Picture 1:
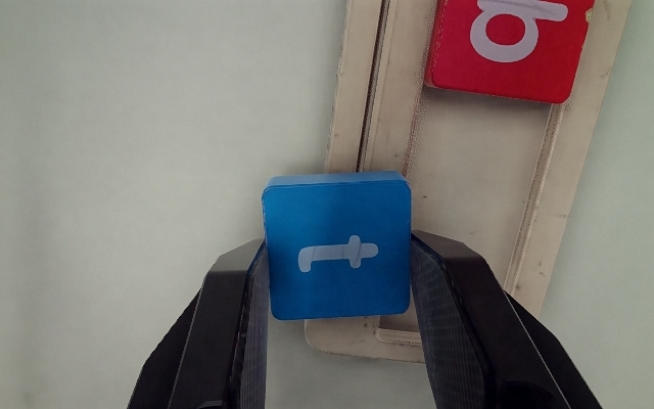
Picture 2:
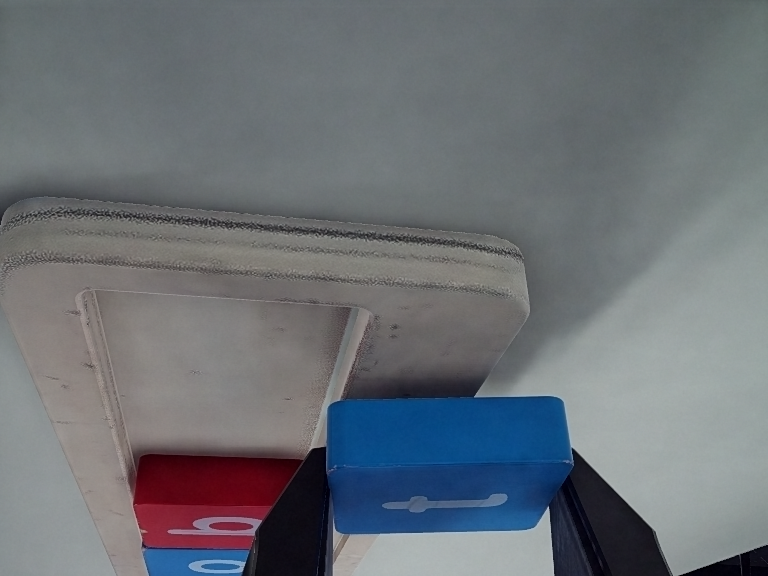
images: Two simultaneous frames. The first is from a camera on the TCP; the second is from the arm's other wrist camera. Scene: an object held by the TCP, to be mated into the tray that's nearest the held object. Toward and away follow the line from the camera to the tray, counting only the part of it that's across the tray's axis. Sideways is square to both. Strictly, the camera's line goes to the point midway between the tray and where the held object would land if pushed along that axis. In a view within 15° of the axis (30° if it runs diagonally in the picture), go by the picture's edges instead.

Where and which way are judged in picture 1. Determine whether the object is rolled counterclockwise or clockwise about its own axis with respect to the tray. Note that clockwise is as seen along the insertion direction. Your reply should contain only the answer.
Counterclockwise

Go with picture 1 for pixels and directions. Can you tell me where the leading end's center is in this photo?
(336, 238)

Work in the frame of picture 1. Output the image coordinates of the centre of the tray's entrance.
(463, 228)

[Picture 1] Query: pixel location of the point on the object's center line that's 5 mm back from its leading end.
(337, 246)

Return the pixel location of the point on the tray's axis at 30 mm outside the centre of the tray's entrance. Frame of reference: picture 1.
(513, 280)

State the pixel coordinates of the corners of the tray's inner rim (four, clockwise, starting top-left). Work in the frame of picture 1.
(423, 80), (564, 99), (497, 351), (376, 339)

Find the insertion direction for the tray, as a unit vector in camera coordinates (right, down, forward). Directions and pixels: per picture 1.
[-0.02, -0.28, 0.96]

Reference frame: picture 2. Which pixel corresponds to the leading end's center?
(438, 441)

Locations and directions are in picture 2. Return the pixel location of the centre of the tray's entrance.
(224, 413)

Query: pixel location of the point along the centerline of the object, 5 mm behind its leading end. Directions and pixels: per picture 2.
(440, 473)

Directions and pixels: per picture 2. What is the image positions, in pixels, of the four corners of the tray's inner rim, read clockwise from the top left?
(76, 289), (372, 309), (311, 486), (127, 481)

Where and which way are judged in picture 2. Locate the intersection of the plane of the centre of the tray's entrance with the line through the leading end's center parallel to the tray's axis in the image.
(436, 410)

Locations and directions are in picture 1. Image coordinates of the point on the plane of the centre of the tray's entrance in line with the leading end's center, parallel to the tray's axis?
(335, 231)
